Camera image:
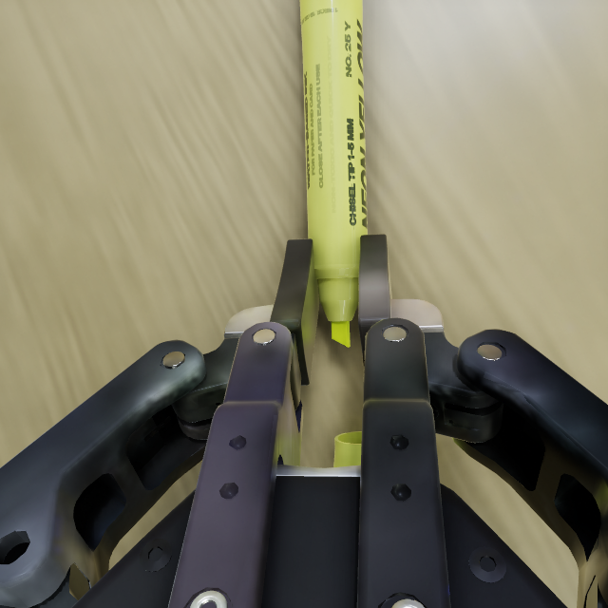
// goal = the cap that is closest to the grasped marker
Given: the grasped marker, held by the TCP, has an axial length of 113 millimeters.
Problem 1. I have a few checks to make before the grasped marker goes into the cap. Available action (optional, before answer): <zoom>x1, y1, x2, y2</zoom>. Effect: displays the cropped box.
<zoom>260, 240, 510, 490</zoom>
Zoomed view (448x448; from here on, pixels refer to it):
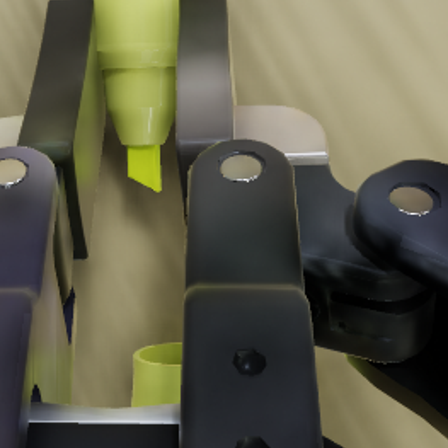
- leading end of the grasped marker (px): [150, 191]
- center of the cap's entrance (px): [178, 353]
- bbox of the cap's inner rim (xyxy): [138, 343, 219, 364]
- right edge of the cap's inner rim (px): [219, 352]
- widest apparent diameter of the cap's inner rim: 81 px
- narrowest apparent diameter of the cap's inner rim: 21 px
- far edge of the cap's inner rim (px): [178, 343]
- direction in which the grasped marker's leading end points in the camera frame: [0.03, 1.00, 0.02]

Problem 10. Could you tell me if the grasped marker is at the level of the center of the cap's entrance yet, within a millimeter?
no
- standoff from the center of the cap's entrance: 26.7 mm
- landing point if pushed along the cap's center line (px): [158, 358]

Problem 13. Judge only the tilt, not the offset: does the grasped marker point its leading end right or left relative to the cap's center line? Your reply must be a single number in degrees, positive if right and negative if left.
-1.1

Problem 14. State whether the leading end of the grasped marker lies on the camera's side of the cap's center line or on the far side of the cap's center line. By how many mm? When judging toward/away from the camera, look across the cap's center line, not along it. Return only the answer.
camera's side, 2.3 mm
